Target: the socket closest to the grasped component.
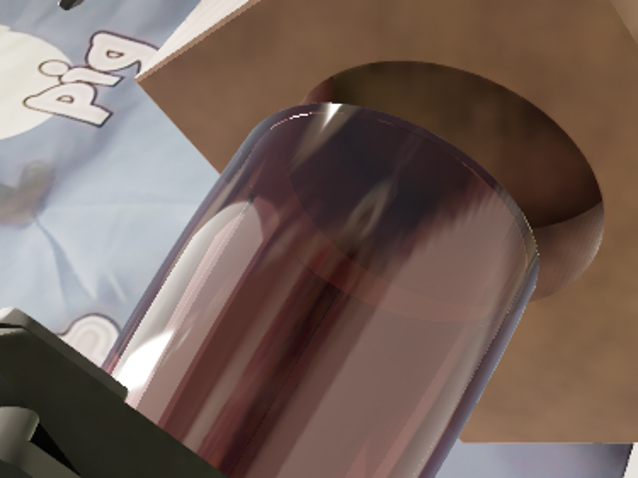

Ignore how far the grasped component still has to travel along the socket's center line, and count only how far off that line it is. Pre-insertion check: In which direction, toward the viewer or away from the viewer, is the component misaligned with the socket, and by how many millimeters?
Away from the viewer, 3.3 mm

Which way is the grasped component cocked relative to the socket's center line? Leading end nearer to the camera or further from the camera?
nearer

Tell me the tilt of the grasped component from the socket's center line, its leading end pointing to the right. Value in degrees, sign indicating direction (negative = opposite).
1
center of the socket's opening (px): [431, 197]
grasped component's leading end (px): [378, 226]
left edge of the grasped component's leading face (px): [241, 153]
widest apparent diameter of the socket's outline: 333 px
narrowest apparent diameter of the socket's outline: 225 px
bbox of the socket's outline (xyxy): [285, 60, 604, 306]
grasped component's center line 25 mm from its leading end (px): [331, 305]
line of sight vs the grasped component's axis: 55°
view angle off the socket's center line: 48°
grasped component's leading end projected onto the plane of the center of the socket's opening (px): [398, 191]
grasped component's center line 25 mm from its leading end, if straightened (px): [335, 302]
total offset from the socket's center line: 8.4 mm
